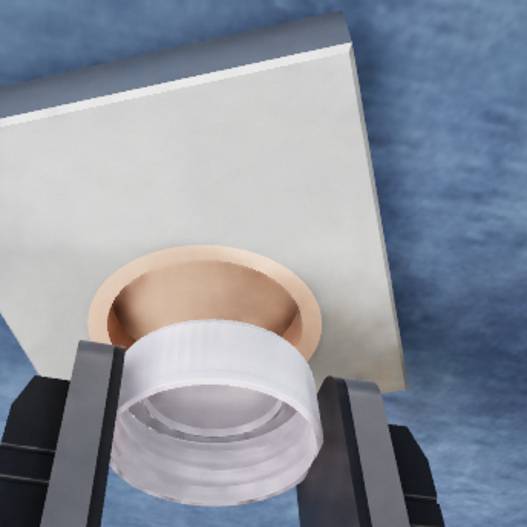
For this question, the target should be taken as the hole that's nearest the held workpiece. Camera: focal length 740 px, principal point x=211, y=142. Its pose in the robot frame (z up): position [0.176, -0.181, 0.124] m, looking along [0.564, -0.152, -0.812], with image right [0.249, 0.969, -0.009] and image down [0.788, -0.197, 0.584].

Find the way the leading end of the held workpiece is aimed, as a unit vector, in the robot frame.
[0.00, 0.01, -1.00]
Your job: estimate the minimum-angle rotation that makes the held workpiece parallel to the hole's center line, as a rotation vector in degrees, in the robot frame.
[0, 0, 0]
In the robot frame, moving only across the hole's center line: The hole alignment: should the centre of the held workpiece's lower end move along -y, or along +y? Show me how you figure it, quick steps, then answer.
Move right ≈ -1.6 mm, along [0.26, 0.97, 0.00]
Move farther from the camera ≈ 9.0 mm, along [0.97, -0.26, 0.00]
y: -1.6 × 0.97 + 9.0 × -0.26 = -3.9 mm
So: -y
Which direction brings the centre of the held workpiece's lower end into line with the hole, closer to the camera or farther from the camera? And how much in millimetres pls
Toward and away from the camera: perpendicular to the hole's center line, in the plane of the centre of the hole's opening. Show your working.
Leading end at x=213, y=382, hole at x=204, y=330
Gap along the axis ≈ 18.1 mm
Pushed straight in, it lands at x=213, y=297
Its miss has a component of 33.3 px closer to the camera
Scale that way ≈ 3.71 px/mm
Offset = 33.3 / 3.71 = 9.0 mm
So: 9.0 mm farther
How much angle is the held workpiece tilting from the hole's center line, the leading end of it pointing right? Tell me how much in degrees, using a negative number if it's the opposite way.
0
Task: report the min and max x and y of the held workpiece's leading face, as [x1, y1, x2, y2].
[112, 315, 313, 440]
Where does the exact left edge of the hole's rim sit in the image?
x=107, y=328
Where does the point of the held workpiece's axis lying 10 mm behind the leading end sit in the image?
x=212, y=440
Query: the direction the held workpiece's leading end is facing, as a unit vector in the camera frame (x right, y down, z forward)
[0.01, -0.59, 0.81]
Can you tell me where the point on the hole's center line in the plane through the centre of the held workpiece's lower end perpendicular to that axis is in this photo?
x=203, y=416
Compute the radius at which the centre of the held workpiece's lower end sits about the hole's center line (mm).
9.1
